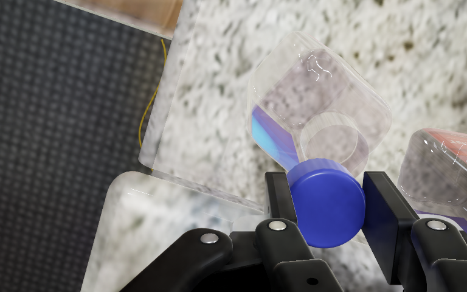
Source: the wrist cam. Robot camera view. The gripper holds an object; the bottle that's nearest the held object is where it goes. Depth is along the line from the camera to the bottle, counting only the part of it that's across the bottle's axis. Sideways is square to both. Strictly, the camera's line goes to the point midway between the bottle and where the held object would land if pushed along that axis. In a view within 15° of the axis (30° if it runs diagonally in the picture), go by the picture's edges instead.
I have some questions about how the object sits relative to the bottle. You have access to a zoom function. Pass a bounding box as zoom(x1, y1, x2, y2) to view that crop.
zoom(220, 72, 440, 292)
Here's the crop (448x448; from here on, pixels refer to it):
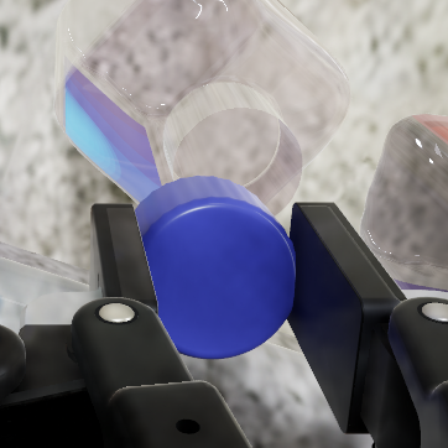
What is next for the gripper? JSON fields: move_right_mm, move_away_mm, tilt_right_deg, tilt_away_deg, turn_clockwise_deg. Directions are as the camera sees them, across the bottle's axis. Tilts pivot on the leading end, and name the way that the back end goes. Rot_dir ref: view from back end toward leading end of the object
{"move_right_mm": 13.0, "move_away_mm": -8.5, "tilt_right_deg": -4, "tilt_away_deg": 6, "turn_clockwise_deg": 0}
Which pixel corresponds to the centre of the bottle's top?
(237, 169)
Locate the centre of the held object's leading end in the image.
(199, 254)
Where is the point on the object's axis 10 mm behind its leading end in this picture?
(208, 270)
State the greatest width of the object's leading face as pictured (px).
163
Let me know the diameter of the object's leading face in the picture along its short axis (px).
153
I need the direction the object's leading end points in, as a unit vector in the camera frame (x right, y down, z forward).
[0.01, -0.19, 0.98]
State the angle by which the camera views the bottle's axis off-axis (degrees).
22
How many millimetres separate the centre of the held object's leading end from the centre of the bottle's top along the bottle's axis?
12 mm
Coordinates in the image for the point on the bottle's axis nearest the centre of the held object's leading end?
(248, 190)
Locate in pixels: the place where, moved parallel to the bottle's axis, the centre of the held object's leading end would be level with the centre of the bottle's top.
(191, 230)
